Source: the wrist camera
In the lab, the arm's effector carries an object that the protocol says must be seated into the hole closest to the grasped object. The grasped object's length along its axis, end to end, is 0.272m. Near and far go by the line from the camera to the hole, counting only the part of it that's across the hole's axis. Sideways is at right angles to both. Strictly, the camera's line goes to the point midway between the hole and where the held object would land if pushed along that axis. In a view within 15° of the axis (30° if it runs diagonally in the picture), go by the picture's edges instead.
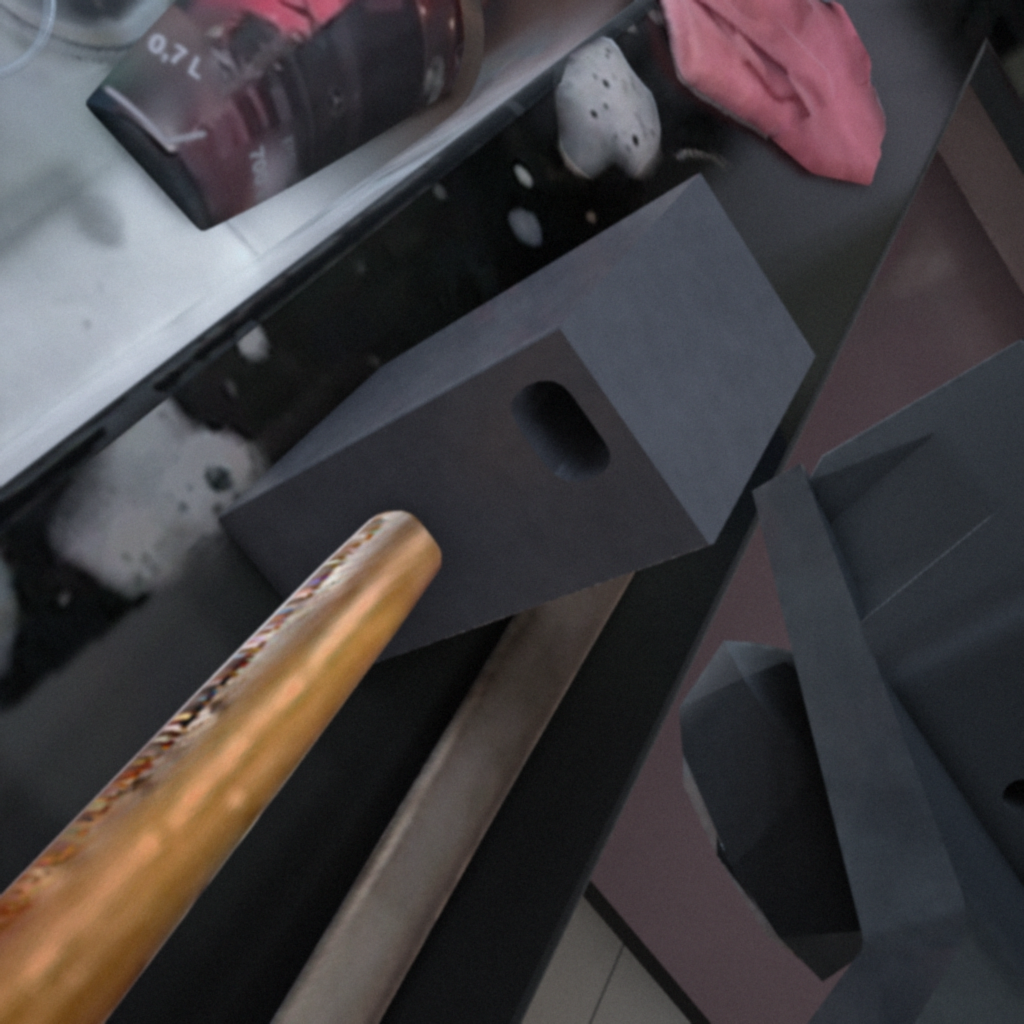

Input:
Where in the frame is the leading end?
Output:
(410, 537)
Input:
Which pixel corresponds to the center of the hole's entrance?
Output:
(559, 432)
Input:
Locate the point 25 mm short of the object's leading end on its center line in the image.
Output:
(306, 659)
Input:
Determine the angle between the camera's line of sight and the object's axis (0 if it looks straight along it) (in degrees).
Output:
49.6
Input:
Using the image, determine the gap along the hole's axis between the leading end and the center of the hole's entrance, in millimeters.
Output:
9.5
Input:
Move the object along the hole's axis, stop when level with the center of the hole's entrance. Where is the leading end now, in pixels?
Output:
(443, 499)
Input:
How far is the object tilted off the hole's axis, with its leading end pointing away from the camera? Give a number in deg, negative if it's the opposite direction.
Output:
-1.1
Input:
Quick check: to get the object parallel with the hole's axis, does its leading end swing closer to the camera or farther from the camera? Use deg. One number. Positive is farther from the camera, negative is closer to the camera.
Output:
1.1
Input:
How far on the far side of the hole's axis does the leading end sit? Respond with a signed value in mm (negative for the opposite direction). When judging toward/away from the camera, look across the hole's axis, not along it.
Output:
22.9
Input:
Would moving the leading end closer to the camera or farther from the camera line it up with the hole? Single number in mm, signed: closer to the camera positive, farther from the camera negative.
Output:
22.9
